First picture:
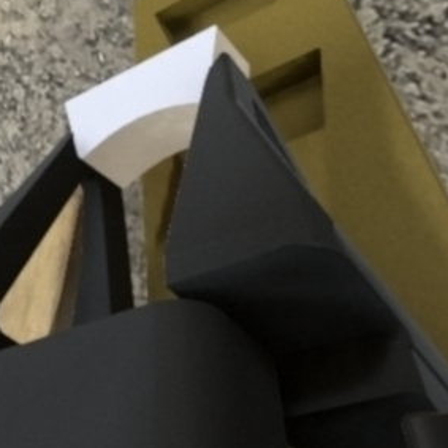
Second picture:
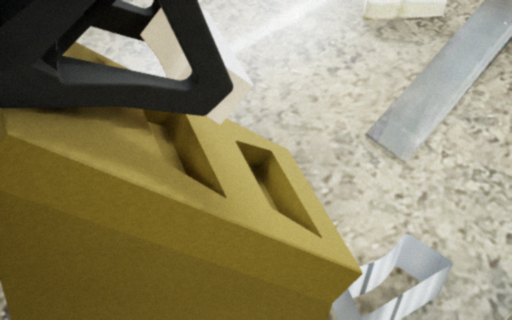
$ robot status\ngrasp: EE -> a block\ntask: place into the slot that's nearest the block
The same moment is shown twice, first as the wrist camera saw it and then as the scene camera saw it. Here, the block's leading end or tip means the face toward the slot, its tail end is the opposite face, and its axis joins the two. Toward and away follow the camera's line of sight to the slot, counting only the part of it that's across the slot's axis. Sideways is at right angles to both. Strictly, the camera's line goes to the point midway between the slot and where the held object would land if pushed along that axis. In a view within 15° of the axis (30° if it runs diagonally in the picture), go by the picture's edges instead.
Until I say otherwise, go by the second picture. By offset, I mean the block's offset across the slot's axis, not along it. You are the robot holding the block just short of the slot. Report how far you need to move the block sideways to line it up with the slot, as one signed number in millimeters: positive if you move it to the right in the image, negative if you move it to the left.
+14.3 mm
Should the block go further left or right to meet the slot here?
right
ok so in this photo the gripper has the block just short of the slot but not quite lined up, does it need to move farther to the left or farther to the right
farther to the right
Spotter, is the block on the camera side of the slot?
No
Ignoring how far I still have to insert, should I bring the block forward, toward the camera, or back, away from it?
I should bring it forward.
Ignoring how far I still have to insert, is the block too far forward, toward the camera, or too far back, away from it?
It's too far back.
